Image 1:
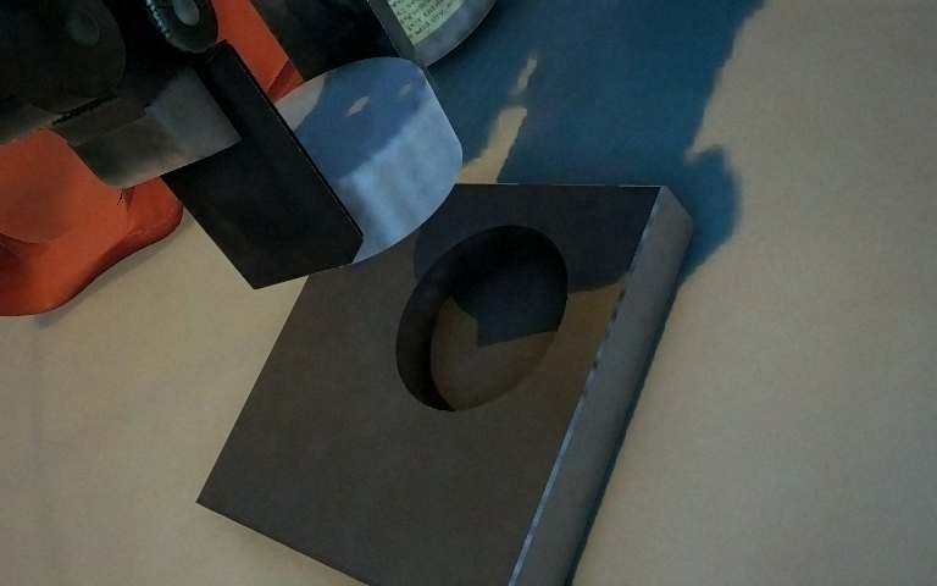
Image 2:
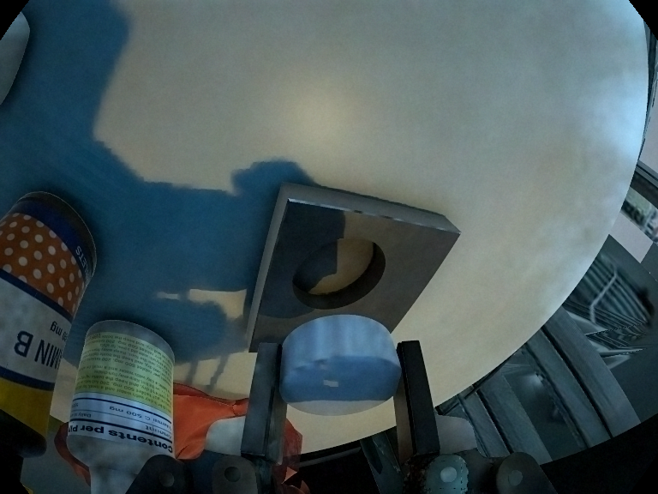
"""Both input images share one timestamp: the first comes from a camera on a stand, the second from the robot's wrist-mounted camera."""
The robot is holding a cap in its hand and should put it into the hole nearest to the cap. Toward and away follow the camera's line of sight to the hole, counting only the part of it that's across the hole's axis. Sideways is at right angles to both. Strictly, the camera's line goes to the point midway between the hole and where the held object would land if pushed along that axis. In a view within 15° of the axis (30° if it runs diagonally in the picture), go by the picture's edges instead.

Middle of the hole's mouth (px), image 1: (477, 314)
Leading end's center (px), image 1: (364, 192)
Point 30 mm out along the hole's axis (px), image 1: (379, 235)
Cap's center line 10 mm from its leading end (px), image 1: (337, 150)
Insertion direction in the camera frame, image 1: [0.57, 0.47, 0.67]
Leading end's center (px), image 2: (337, 353)
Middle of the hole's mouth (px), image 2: (340, 277)
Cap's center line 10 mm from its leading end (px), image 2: (340, 377)
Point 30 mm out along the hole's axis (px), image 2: (368, 336)
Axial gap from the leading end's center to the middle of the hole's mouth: 30.5 mm
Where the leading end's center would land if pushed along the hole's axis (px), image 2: (315, 292)
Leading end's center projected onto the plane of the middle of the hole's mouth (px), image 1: (460, 273)

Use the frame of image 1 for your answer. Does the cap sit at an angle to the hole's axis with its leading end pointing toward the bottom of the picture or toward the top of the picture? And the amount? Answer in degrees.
15° down

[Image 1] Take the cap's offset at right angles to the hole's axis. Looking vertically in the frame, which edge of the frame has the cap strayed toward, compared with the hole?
The top edge

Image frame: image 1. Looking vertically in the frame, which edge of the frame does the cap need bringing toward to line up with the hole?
The bottom edge

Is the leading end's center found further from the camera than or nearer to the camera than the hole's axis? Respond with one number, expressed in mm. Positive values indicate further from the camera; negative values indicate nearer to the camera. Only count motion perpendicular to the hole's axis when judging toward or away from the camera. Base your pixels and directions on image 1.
11.6

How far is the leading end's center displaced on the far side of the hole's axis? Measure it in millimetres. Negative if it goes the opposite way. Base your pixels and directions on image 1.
11.6

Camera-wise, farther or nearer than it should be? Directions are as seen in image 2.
Farther

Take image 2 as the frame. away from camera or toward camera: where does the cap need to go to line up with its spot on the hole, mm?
toward camera, 2.7 mm
